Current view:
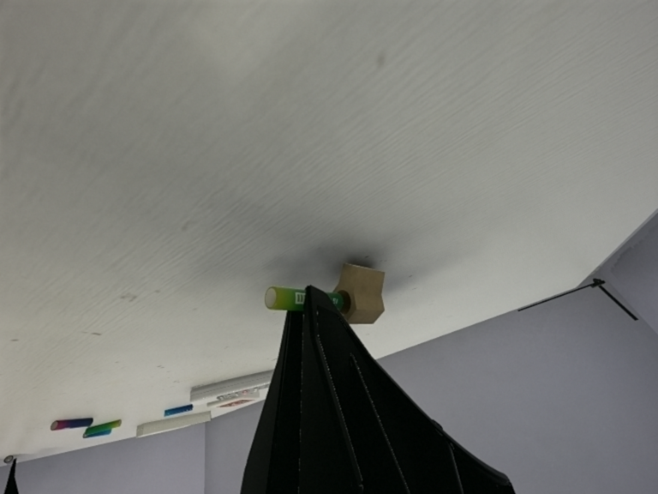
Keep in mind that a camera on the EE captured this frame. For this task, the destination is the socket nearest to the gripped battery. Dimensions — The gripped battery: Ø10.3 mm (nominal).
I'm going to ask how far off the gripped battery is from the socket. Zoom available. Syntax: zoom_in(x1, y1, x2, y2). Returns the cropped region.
zoom_in(290, 260, 400, 370)
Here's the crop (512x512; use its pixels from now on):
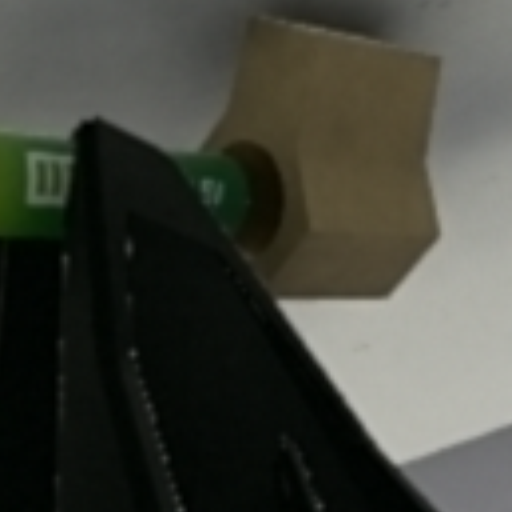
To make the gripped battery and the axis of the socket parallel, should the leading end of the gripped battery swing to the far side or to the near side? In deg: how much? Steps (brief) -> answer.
If it were straight, the gripped battery would be seen about 46° from end-on
It's seen about 41° from end-on
Its tail end leans 46 - 41 = 5° to the near side, so its leading end points to the far side
Final answer: Near side, 5°
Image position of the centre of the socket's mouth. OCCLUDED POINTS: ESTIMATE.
[242, 199]
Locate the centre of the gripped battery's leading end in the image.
[224, 197]
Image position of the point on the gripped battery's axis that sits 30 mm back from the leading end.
[31, 184]
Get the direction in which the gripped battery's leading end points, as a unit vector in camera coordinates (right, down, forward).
[0.68, 0.20, 0.70]
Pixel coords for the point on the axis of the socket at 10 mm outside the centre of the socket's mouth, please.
[180, 195]
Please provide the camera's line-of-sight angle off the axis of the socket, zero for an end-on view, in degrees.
46°
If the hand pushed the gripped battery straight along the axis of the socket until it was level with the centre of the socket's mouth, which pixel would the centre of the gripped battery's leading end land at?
[244, 199]
